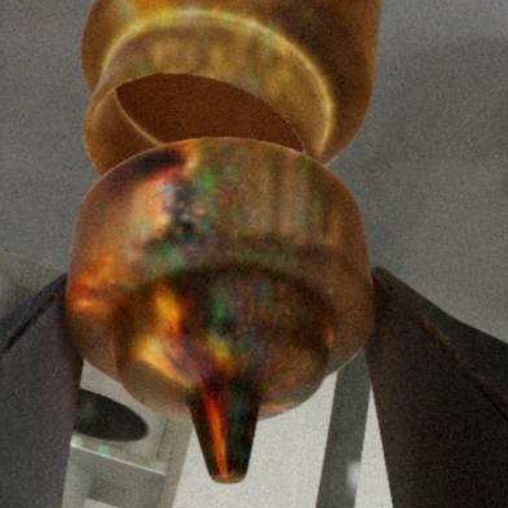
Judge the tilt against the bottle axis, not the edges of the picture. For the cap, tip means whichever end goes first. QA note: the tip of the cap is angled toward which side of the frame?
Left
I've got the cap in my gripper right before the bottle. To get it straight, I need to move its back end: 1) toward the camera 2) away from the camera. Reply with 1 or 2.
2
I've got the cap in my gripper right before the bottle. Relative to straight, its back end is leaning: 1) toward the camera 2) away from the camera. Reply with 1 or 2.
1
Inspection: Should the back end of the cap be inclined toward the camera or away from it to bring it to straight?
The back end should be inclined 6° away from the camera.
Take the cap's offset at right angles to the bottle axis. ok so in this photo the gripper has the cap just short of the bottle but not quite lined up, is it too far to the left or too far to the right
too far to the right
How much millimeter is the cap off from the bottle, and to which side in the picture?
9.1 mm to the right
